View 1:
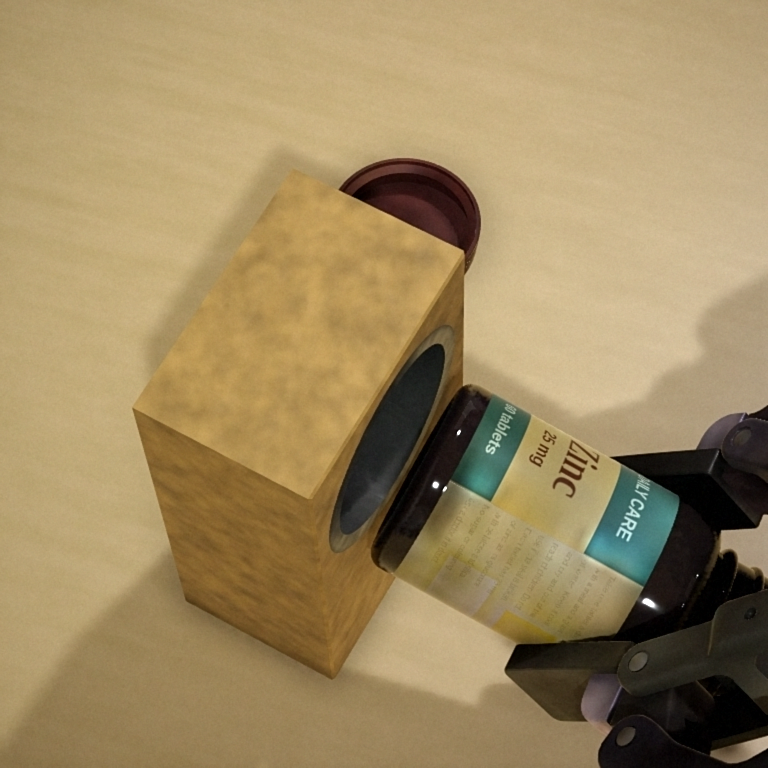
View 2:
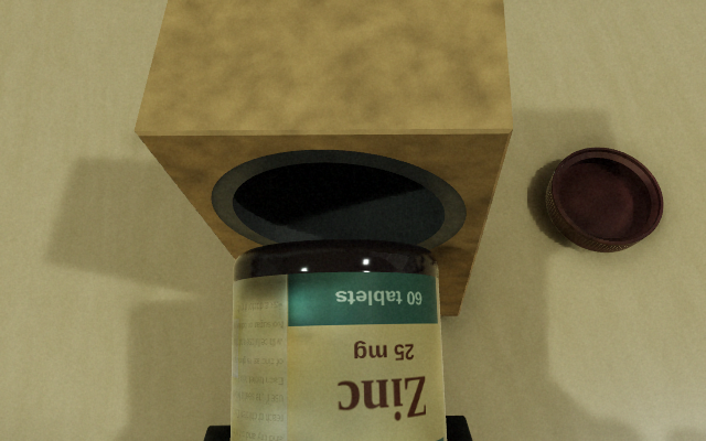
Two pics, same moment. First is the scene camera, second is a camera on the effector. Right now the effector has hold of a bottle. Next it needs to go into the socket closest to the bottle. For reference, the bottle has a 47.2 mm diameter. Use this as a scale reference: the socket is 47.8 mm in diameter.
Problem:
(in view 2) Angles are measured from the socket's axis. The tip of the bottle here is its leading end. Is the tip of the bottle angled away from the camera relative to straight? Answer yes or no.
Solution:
no
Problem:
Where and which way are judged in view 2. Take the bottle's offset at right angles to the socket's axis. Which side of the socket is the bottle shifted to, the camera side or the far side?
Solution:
The far side, 7.3 mm.
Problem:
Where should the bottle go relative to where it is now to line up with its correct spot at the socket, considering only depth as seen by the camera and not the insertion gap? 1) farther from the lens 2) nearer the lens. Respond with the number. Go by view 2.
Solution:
2
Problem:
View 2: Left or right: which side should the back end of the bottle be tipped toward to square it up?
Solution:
Left
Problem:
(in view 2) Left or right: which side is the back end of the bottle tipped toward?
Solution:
Right
